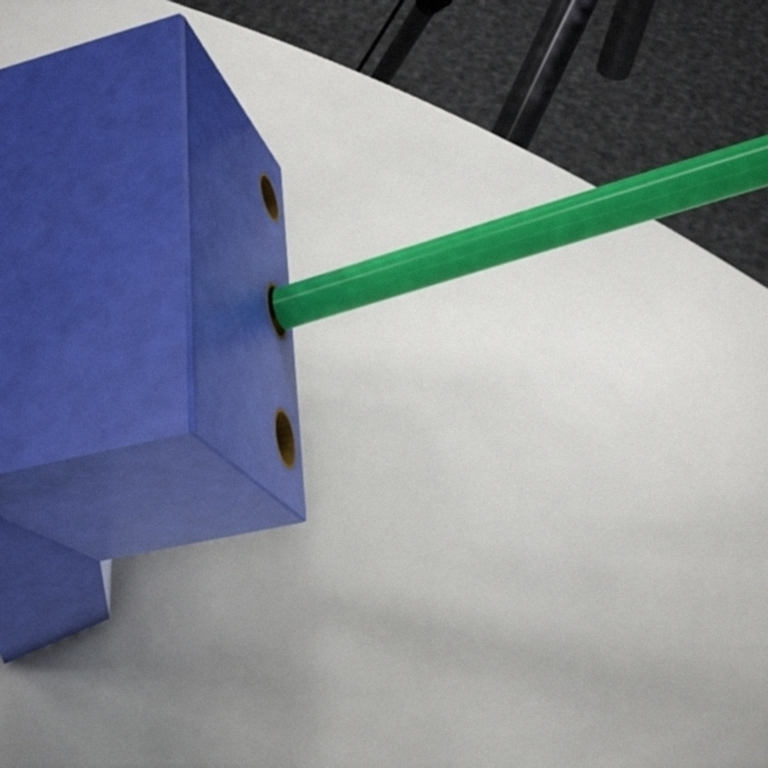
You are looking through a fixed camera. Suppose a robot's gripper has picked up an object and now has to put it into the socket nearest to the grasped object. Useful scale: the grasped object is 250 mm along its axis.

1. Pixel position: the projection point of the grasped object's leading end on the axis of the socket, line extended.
[282, 309]
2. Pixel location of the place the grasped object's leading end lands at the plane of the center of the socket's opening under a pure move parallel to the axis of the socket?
[276, 310]
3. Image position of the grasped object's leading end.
[281, 308]
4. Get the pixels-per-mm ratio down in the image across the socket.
5.1
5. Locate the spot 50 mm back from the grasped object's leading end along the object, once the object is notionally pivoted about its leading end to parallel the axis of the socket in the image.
[535, 248]
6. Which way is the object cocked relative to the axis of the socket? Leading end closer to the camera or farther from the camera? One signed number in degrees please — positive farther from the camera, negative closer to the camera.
4
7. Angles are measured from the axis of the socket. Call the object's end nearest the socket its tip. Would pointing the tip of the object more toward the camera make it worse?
No
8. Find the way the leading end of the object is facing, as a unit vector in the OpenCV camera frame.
[-0.93, 0.24, 0.28]
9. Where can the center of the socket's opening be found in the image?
[276, 310]
